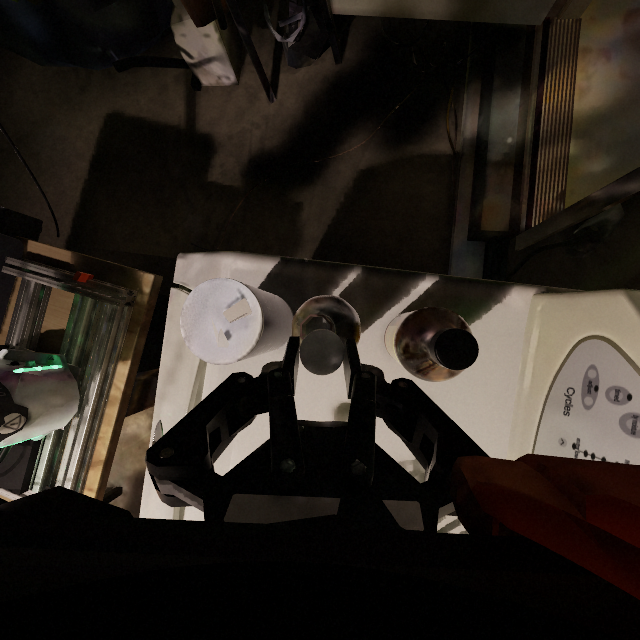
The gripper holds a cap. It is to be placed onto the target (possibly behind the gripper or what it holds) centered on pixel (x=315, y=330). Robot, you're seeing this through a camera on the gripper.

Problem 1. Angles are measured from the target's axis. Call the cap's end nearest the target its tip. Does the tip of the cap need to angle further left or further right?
Further right

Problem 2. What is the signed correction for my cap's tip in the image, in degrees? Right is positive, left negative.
9°

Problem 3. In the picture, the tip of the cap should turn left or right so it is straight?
right

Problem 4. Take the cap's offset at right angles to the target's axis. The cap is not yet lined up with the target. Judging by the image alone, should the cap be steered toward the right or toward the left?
Toward the left

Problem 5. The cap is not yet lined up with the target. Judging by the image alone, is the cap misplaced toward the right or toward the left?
Toward the right

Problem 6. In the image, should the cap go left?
Yes

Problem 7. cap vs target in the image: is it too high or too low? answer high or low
low

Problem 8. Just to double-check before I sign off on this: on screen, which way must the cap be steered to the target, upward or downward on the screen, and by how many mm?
Upward, 14.0 mm
